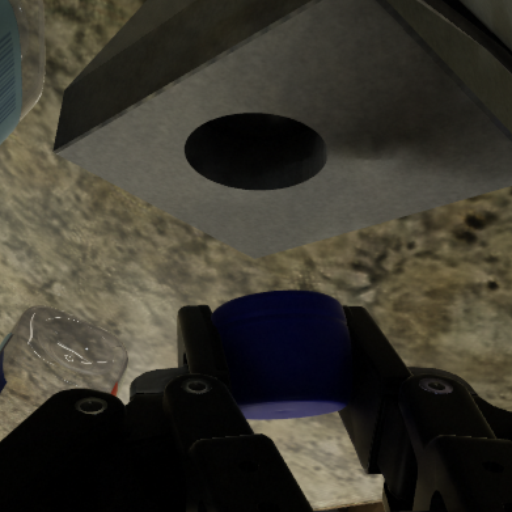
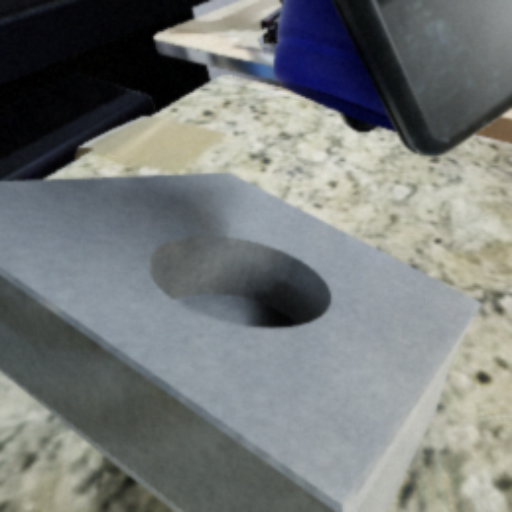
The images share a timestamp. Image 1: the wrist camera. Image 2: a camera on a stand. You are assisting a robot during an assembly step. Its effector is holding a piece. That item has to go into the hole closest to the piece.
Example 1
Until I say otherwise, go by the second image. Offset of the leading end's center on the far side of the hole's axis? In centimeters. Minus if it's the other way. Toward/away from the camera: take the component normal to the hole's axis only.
1.09
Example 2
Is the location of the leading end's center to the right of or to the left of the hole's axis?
Right
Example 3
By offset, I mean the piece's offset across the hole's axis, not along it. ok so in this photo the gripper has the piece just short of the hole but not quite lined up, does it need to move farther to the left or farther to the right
farther to the left
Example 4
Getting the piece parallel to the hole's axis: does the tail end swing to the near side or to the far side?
Near side
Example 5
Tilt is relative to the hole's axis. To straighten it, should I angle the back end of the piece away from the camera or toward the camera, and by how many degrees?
Toward the camera, 9 degrees
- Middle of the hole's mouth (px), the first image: (255, 155)
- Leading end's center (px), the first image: (274, 309)
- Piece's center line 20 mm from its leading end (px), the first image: (283, 396)
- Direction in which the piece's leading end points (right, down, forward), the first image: [-0.04, -0.95, 0.30]
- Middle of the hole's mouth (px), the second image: (247, 276)
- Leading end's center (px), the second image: (355, 112)
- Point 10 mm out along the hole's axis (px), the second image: (258, 226)
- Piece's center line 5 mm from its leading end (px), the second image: (364, 82)
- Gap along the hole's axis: 3.15 cm
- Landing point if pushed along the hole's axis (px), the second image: (308, 267)
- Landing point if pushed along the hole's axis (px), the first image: (282, 187)
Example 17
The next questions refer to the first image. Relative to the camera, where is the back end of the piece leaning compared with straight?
Away from the camera
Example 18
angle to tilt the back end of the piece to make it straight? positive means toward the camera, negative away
+3°
